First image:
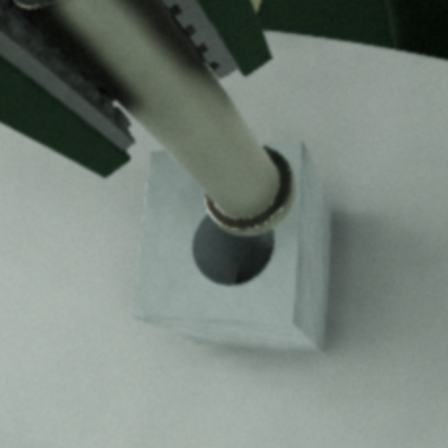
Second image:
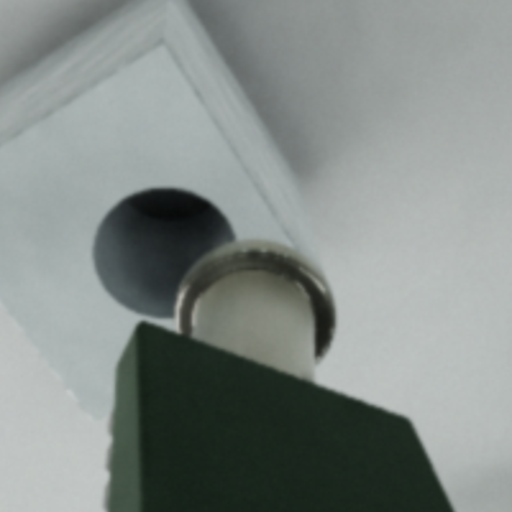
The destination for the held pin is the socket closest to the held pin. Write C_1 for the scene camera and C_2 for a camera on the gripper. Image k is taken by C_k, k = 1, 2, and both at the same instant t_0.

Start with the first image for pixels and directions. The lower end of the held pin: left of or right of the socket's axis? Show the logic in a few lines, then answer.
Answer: Leading end at (251, 193), socket at (232, 243)
Gap along the axis ≈ 31.1 mm
Pushed straight in, it lands at (286, 241)
Its miss has a component of 53.6 px right
Scale that way ≈ 3.96 px/mm
Offset = 53.6 / 3.96 = 13.5 mm
Answer: Right
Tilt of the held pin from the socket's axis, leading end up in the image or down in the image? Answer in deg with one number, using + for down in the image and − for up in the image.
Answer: 4
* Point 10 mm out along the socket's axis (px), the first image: (220, 230)
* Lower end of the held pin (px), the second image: (255, 309)
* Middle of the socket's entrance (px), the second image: (165, 255)
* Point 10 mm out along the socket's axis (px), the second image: (163, 285)
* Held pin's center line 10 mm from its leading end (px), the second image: (251, 350)
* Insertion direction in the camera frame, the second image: [0.06, -0.44, 0.89]
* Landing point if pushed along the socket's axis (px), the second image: (243, 207)
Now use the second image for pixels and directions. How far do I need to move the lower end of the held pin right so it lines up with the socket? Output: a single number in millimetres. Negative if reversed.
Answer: -11.6
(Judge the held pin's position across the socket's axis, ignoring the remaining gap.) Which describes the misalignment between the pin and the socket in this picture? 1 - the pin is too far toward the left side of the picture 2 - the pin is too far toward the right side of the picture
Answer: 2
